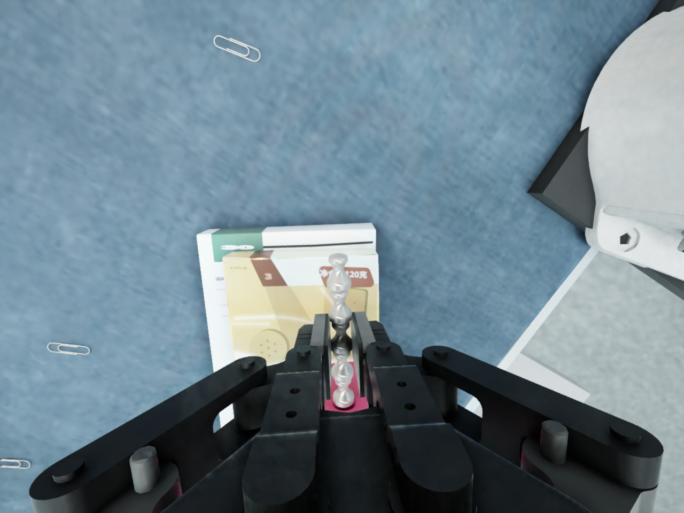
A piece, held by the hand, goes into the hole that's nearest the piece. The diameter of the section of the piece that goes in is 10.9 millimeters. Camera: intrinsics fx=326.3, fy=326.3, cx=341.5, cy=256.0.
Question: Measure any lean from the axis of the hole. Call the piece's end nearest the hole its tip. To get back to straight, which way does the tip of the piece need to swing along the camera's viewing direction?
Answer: Toward the camera
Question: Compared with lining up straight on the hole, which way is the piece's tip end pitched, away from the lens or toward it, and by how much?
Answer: Away from the lens, 6°
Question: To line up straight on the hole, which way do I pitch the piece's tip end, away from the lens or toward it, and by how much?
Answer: Toward the lens, 6°
